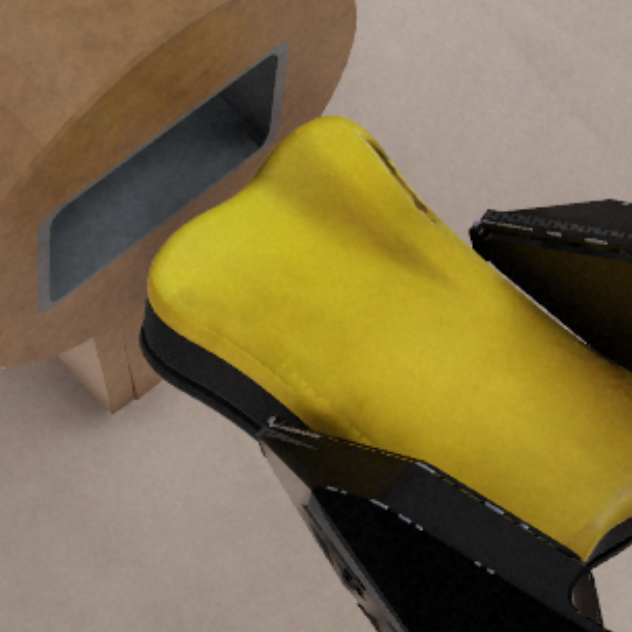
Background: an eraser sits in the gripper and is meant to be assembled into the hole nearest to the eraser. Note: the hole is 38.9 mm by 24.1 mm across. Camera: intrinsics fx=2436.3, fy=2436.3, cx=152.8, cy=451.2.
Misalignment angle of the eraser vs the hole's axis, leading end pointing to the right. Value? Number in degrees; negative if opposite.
-4
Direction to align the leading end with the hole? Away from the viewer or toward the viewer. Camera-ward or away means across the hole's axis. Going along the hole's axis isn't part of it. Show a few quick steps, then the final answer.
Leading end at (221,218), hole at (163,179)
Gap along the axis ≈ 8.0 mm
Pushed straight in, it lands at (181,177)
Its miss has a component of 11.0 px away from the viewer
Scale that way ≈ 2.68 px/mm
Offset = 11.0 / 2.68 = 4.1 mm
=> toward
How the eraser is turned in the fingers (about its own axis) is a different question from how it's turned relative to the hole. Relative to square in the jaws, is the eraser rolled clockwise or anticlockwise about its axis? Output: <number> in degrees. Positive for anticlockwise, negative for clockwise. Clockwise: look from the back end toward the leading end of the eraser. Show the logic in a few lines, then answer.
Across its leading end, its midline runs from (135,293) to (304,145)
Square in the fingers, that would run from (135,294) to (304,144)
So it's rolled about 1° clockwise
=> -1
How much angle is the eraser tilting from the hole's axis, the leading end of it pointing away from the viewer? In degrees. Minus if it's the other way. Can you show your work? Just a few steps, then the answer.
If it were straight, the eraser would be seen about 71° from end-on
It's seen about 73° from end-on
Its back end leans 73 - 71 = 2° away from the viewer, so its leading end points toward the viewer
=> -2
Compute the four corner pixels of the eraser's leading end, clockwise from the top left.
(138,253), (313,101), (295,186), (131,331)
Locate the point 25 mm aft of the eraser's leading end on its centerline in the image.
(361,343)
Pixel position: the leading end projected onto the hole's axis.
(203,220)
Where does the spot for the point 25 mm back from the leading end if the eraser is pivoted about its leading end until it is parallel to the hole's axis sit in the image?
(351,350)
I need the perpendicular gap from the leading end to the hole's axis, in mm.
4.5
